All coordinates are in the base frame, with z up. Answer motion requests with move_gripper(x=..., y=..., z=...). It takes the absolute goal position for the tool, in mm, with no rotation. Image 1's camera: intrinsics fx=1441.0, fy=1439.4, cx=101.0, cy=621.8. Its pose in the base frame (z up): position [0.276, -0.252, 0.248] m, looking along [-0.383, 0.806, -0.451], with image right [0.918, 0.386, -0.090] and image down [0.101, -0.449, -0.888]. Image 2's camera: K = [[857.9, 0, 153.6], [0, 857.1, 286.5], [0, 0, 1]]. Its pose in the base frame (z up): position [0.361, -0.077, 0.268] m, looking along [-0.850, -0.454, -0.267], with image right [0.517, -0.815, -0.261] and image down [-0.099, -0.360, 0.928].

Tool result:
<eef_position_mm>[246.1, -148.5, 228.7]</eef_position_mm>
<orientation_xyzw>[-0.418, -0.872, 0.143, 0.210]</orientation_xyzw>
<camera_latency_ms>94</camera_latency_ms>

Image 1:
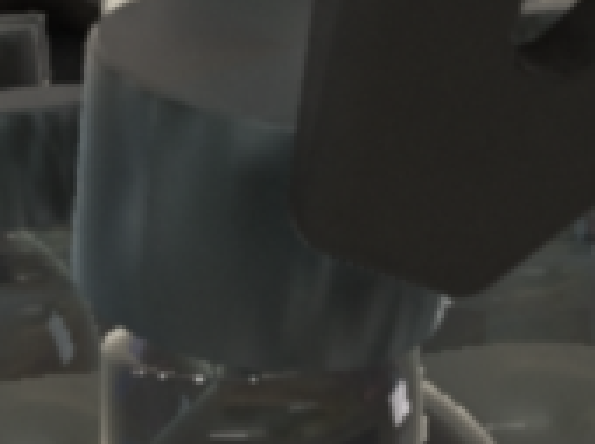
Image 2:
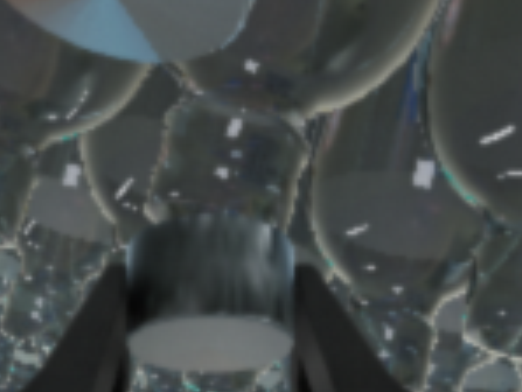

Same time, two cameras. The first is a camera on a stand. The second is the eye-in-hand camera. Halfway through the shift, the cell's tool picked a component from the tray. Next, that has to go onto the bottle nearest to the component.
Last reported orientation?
[-0.418, -0.872, 0.143, 0.210]
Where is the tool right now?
[246.1, -148.5, 228.7]
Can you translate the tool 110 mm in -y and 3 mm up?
move_gripper(x=246.1, y=-258.5, z=231.7)
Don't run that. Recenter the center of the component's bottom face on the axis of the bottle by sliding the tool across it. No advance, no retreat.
move_gripper(x=245.8, y=-148.1, z=228.7)
